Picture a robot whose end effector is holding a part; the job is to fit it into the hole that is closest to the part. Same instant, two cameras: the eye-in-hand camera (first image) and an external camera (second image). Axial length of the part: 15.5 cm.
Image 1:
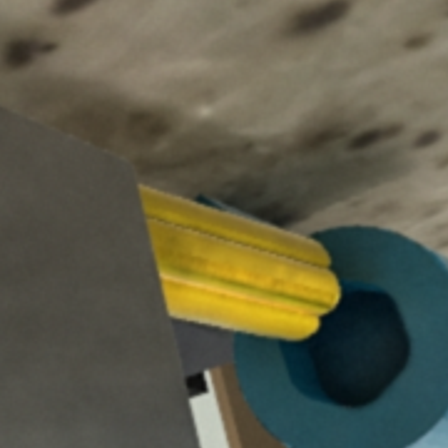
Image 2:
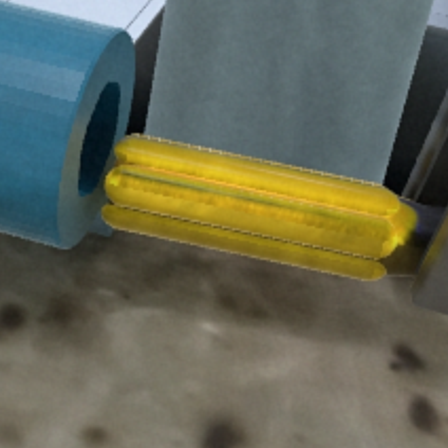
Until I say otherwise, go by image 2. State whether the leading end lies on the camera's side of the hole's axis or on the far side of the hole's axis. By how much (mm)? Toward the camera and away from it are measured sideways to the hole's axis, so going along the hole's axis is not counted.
8.6 mm to the far side

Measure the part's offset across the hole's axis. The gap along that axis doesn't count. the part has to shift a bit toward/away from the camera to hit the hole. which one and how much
toward, 8.6 mm

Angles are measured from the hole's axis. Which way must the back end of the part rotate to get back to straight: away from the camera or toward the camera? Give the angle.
Toward the camera, 6.2°

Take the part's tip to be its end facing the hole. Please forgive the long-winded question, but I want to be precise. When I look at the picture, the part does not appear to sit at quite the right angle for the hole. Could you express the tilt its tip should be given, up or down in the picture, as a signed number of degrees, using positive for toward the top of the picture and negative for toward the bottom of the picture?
+2.4°

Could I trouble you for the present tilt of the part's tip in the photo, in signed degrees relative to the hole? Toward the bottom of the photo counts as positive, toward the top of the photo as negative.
+2.4°

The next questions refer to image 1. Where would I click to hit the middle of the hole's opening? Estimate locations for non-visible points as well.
(341, 342)

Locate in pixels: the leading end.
(296, 290)

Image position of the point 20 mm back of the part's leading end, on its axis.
(217, 269)

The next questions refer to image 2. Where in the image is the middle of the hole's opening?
(100, 138)

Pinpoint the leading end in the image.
(110, 176)

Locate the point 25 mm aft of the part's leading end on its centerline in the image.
(251, 206)

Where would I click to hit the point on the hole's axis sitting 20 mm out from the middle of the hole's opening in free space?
(217, 168)

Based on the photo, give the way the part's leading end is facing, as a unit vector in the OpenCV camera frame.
[-0.98, -0.21, 0.00]

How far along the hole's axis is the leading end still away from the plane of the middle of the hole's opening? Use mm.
1.5 mm

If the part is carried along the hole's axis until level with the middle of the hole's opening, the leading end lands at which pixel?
(102, 174)

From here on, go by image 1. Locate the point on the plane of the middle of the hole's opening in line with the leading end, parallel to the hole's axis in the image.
(301, 292)

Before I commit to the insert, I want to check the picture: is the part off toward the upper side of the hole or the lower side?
It's off toward the upper side in the picture.

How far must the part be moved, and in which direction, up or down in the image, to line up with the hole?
5.5 mm down

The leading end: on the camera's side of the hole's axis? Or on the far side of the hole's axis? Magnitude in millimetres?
8.8 mm to the far side

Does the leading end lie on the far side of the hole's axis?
Yes
